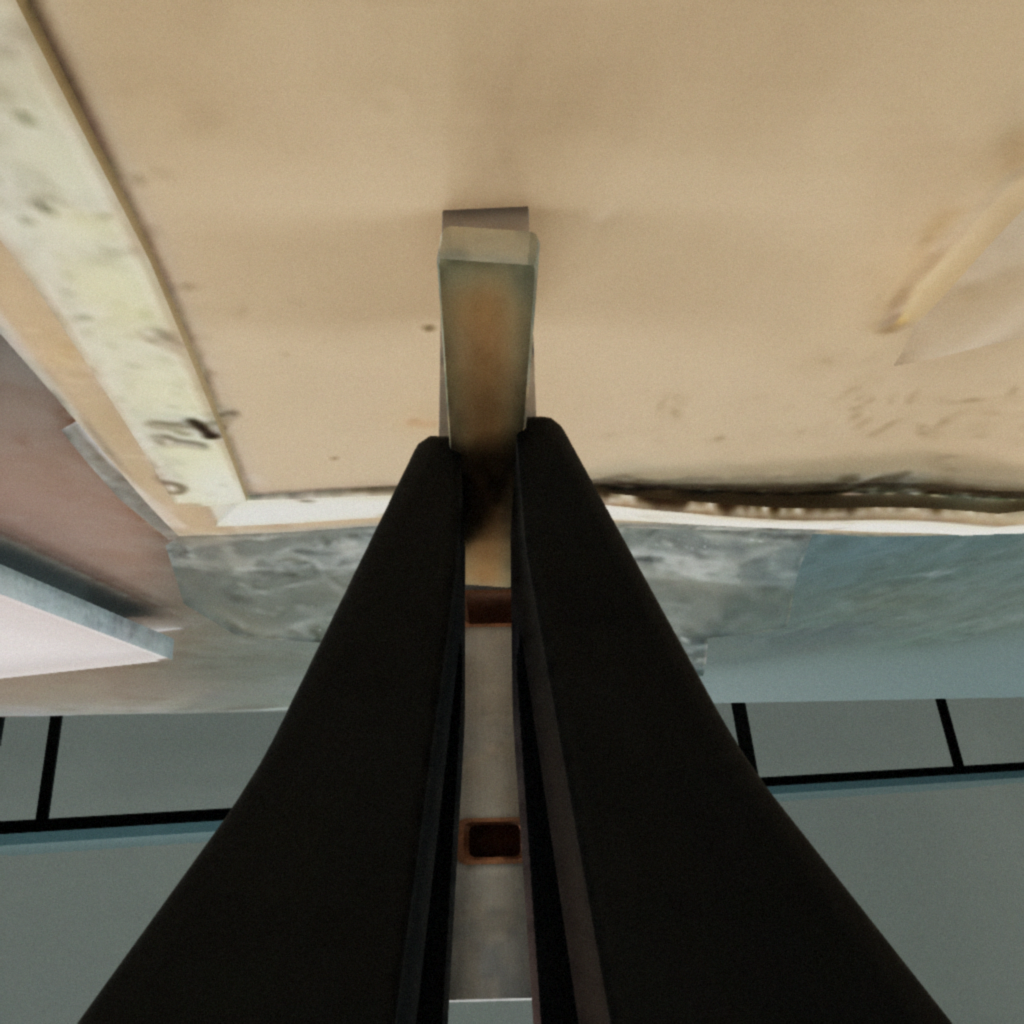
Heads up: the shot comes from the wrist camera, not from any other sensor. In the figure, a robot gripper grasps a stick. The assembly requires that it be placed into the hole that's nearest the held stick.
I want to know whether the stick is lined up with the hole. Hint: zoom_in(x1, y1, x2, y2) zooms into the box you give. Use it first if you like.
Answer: zoom_in(360, 420, 610, 670)
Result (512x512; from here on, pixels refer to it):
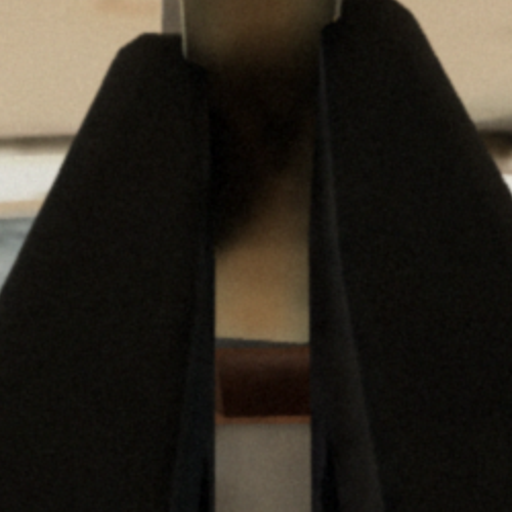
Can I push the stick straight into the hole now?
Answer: Not yet. Swing the stick's rear end 7 degrees closer to the camera, pivoting on its leading end. Roll it 5 degrees counterclockwise, as seen from its rear end. Then guide it straight in.
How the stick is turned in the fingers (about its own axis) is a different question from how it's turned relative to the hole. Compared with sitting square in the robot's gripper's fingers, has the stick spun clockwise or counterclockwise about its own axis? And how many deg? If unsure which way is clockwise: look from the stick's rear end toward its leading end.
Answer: 5 degrees clockwise
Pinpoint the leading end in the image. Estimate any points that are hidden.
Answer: (260, 317)
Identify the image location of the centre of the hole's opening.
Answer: (268, 385)
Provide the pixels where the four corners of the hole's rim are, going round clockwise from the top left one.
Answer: (213, 355), (323, 353), (324, 415), (212, 417)
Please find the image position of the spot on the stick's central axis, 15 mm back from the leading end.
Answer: (261, 168)
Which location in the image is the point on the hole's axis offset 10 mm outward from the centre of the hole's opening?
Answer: (266, 332)
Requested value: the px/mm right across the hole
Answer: 17.5
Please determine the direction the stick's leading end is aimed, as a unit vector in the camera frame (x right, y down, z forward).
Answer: [-0.03, 0.49, 0.87]
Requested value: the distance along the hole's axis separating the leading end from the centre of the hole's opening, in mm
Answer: 11.9
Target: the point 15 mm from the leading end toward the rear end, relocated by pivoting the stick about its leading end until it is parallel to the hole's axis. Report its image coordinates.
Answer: (254, 207)
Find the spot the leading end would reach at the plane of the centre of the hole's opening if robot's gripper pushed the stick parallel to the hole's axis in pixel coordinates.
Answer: (263, 381)
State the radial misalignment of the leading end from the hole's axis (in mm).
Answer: 0.4
